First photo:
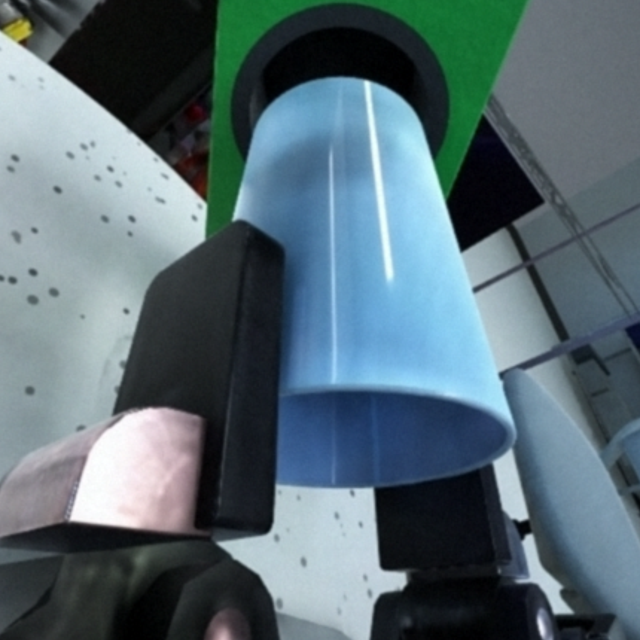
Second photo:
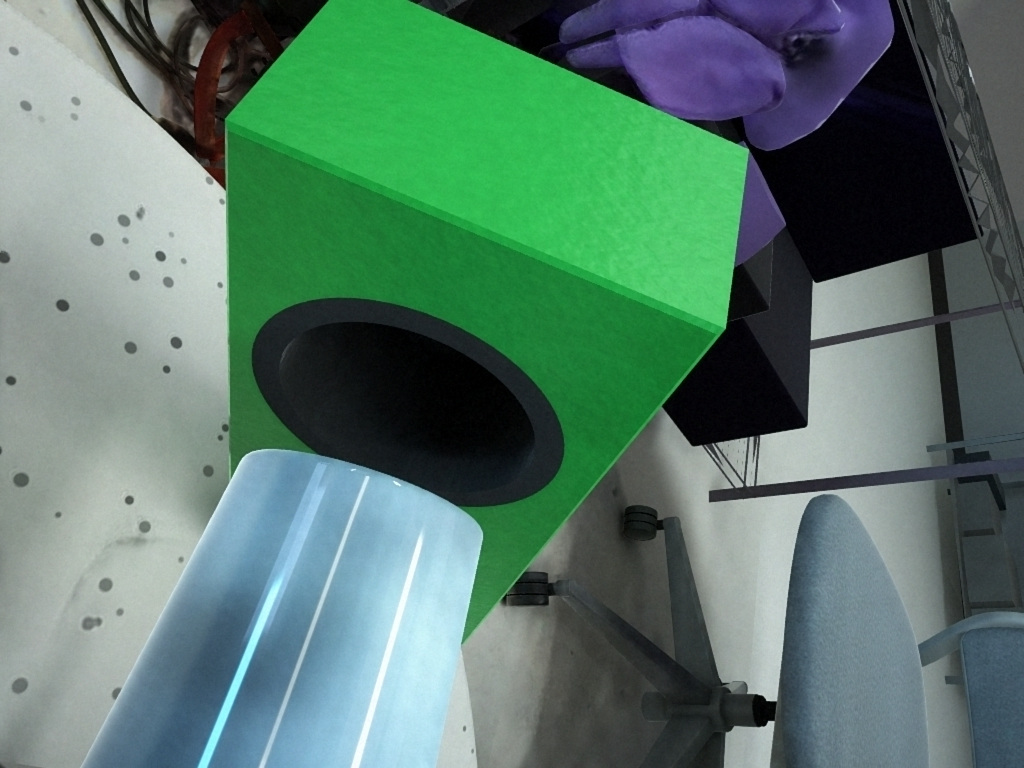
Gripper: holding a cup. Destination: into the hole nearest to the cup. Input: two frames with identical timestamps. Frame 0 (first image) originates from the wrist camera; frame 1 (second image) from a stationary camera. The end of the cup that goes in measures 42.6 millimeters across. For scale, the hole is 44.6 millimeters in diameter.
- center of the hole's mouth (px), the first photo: (339, 123)
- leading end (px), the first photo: (337, 150)
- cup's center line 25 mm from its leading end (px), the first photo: (339, 237)
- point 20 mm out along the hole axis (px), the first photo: (340, 161)
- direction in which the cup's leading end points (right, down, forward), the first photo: [0.00, -0.82, 0.58]
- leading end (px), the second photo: (365, 496)
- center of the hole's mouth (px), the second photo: (405, 417)
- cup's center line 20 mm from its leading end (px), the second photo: (319, 627)
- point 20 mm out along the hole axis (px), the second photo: (360, 519)
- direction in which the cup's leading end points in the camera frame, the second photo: [0.26, -0.89, 0.38]
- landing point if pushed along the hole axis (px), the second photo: (402, 413)
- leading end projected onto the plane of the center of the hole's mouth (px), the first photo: (337, 120)
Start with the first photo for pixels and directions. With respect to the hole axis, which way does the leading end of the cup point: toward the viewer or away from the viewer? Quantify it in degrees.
15 deg toward
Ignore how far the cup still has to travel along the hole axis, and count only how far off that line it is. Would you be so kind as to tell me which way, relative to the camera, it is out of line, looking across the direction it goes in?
Toward the camera
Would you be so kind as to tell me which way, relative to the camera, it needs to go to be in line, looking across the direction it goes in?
Away from the camera
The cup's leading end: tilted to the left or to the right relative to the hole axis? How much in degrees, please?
0 deg
